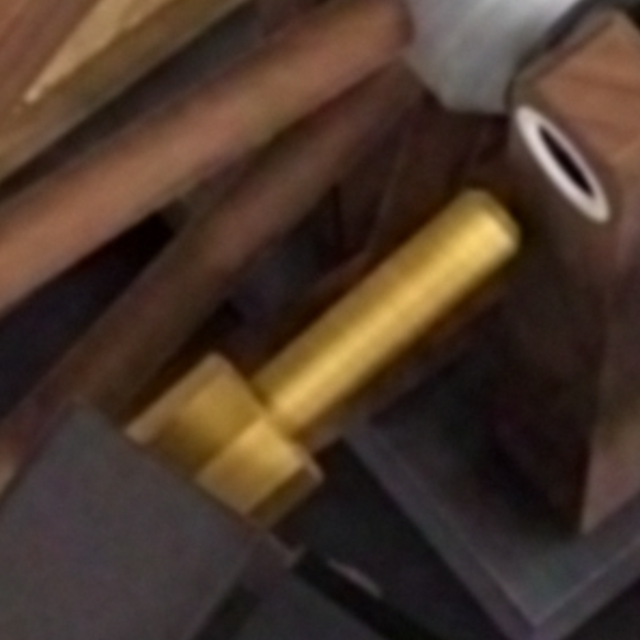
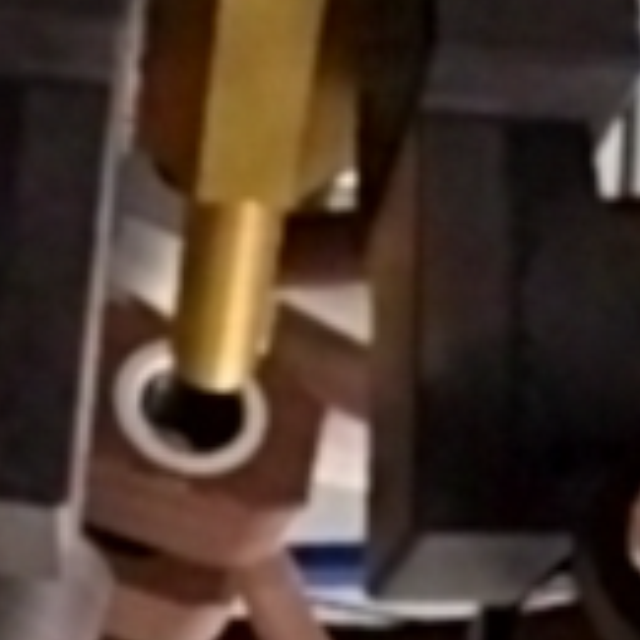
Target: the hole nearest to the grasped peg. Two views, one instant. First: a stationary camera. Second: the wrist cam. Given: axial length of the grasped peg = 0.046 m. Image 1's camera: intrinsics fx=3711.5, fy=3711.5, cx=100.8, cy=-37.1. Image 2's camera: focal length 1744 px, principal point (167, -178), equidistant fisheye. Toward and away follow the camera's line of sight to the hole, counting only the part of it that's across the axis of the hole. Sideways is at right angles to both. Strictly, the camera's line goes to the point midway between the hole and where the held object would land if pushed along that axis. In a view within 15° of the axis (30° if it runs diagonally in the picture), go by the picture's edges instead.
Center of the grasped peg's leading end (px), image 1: (502, 211)
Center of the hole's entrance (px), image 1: (563, 163)
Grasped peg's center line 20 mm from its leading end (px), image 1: (270, 414)
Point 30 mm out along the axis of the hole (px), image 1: (199, 444)
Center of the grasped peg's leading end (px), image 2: (212, 360)
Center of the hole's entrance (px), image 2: (190, 406)
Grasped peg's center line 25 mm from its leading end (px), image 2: (255, 54)
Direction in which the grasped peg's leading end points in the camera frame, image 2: [-0.06, 0.78, 0.62]
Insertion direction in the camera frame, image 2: [-0.23, 0.75, 0.62]
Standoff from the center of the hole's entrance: 0.0051 m
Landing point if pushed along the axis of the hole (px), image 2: (190, 406)
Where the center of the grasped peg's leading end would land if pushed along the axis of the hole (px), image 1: (564, 163)
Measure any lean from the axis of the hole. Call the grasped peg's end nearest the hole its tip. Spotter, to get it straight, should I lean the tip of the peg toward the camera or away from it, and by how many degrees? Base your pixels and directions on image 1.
Away from the camera, 9°
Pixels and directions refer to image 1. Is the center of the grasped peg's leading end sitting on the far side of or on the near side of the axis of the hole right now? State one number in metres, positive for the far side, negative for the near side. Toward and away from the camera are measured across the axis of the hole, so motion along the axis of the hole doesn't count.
0.0000
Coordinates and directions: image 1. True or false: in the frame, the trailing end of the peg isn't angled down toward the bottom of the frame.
False
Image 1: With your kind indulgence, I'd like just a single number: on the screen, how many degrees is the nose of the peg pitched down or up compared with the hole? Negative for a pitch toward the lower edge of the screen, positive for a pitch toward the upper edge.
+4°
